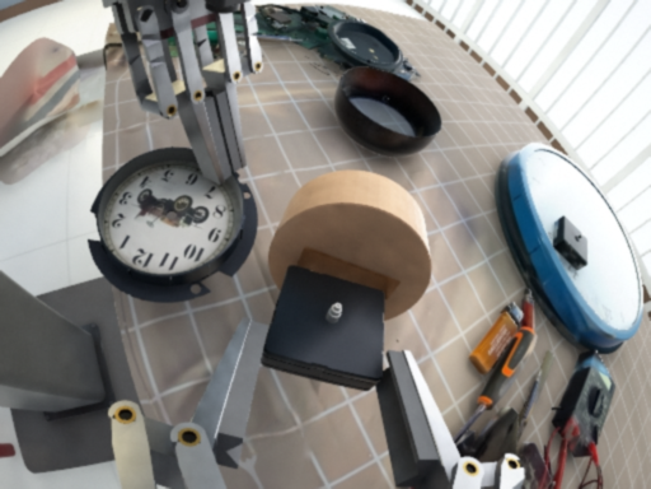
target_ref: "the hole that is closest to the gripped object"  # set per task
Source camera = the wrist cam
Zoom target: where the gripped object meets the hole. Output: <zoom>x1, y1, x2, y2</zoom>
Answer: <zoom>170, 170, 420, 420</zoom>
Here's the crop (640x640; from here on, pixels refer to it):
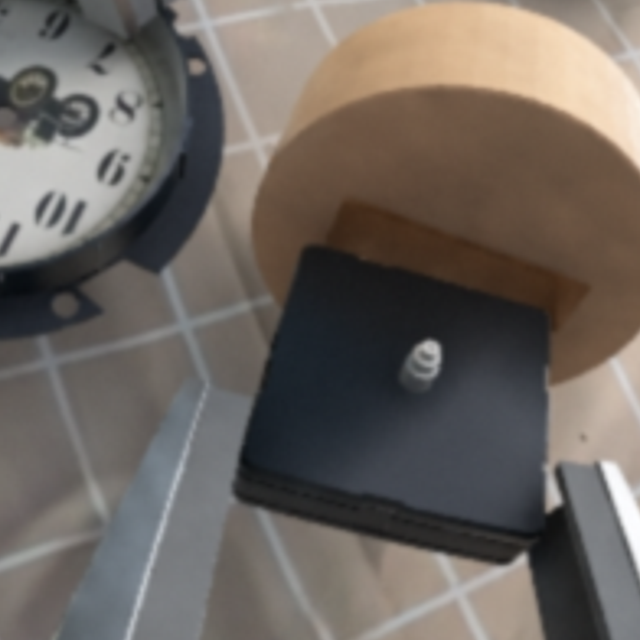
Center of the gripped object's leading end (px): [421, 296]
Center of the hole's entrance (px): [457, 268]
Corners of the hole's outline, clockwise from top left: [344, 195], [593, 286], [556, 333], [321, 250]
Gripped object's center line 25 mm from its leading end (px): [406, 387]
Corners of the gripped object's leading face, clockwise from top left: [307, 238], [551, 308], [526, 347], [294, 282]
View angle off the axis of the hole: 44.1°
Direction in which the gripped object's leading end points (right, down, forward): [0.14, -0.65, 0.75]
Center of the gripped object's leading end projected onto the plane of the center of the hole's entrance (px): [425, 274]
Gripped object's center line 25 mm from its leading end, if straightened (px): [405, 384]
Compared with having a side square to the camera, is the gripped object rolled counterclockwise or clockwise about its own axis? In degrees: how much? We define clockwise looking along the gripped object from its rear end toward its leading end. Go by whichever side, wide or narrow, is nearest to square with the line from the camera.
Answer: 10.2° clockwise
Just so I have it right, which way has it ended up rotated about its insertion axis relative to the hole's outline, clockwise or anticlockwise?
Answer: Anticlockwise
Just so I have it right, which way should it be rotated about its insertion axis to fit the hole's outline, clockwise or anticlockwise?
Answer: Clockwise
